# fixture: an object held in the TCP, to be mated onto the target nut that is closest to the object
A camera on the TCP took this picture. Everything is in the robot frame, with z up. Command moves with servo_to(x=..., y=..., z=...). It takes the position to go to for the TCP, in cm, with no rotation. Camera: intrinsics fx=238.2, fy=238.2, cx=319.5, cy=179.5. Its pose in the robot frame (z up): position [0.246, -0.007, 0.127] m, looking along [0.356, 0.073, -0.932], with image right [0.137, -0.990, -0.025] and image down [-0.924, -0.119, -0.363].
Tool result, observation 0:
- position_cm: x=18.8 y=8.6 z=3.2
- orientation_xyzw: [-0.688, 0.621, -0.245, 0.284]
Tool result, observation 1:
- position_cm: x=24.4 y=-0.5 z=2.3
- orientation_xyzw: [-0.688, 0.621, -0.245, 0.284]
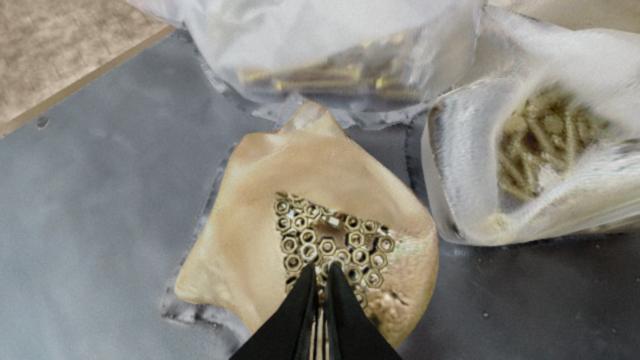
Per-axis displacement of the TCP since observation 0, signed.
x=5.6 y=-9.1 z=-0.9
